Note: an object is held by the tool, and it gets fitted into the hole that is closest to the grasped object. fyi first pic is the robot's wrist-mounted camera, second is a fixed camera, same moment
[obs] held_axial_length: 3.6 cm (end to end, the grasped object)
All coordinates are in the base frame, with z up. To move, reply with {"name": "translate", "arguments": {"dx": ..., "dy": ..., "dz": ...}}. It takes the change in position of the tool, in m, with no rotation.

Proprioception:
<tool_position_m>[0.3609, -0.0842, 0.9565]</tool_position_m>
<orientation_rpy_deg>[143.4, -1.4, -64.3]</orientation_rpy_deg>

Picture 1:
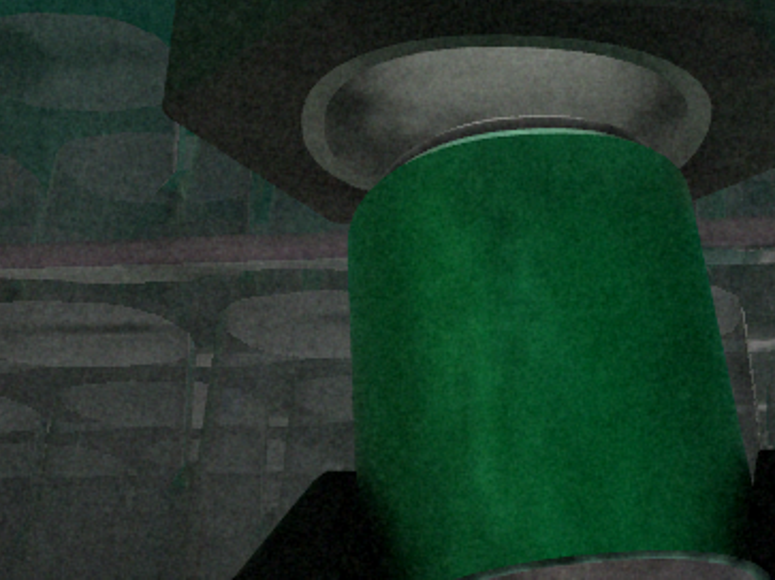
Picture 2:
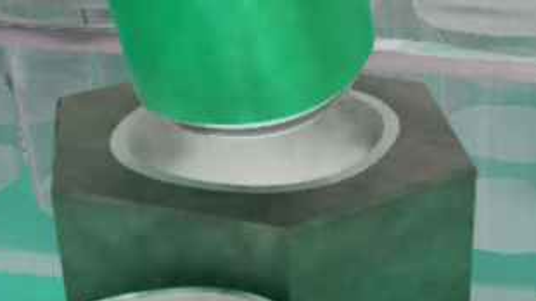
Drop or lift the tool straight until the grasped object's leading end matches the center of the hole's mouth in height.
{"name": "translate", "arguments": {"dx": 0.0000, "dy": 0.0000, "dz": -0.0034}}
